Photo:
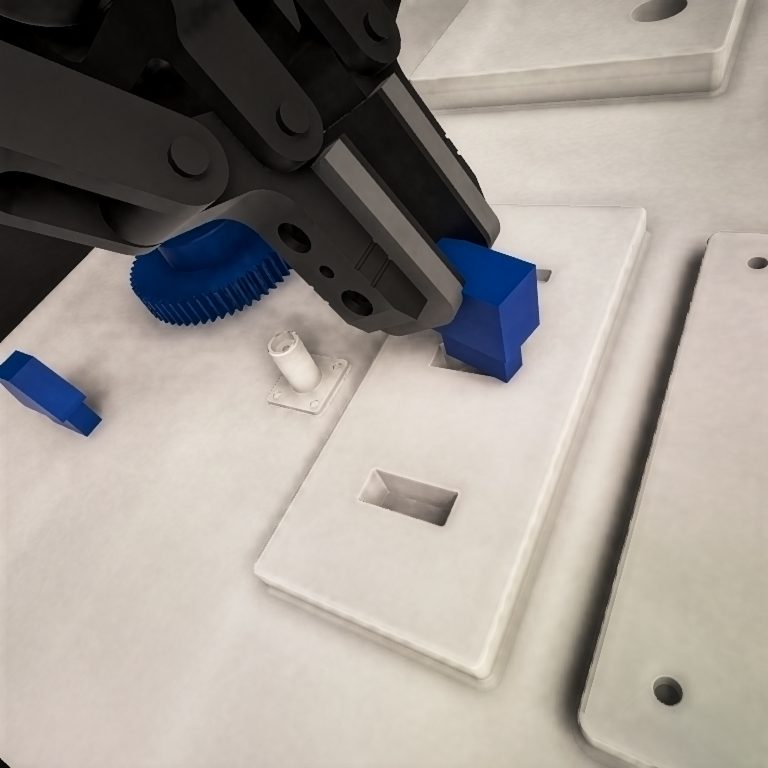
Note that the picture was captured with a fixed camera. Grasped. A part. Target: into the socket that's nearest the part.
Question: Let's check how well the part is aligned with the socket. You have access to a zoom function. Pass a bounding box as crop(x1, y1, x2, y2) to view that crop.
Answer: crop(370, 260, 580, 470)
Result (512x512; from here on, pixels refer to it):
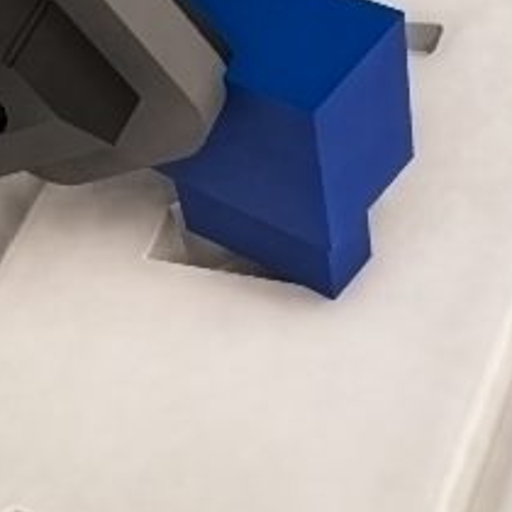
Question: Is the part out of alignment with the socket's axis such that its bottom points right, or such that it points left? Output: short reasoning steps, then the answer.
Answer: Bottom at [282, 234]
20 mm back along its center line: [255, 76]
If it were straight, that would be at [237, 74]
The difference has a component of 16.9 px right
At about 12.54 px/mm, that's 16.9 / 12.54 = 1.3 mm
Its upper end leans asin(1.3 / 20) = 4° that way, so its bottom points left
Answer: Left
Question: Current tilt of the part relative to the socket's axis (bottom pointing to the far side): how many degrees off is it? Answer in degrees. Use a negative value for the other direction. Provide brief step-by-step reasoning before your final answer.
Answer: If it were straight, the part would be seen about 42° from end-on
It's seen about 40° from end-on
Its upper end leans 42 - 40 = 2° to the near side, so its bottom points to the far side
Answer: 2
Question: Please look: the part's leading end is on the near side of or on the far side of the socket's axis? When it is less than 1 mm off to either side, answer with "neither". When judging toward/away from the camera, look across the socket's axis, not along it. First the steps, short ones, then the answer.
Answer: Bottom at [282, 234], socket at [252, 231]
Gap along the axis ≈ 1.2 mm
Pushed straight in, it lands at [285, 243]
Its miss has a component of 20.7 px to the near side
Scale that way ≈ 7.97 px/mm
Offset = 20.7 / 7.97 = 2.6 mm
Answer: Near side
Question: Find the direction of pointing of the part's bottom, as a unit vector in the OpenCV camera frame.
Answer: [0.24, 0.60, 0.76]
